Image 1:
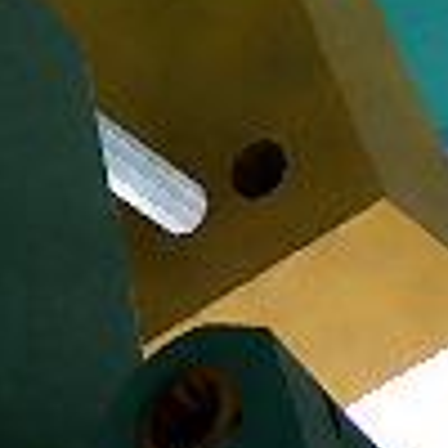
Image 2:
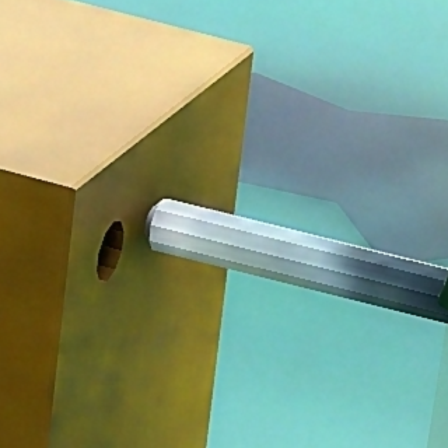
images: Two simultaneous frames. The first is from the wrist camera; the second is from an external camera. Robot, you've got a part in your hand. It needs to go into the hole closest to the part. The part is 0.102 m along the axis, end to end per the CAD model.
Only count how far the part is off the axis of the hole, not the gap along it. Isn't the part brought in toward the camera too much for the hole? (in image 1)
No
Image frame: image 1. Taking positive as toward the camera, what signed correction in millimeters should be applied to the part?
+4 mm
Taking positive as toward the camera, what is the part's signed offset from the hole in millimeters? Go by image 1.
-4 mm
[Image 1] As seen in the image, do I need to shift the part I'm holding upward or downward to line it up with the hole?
upward
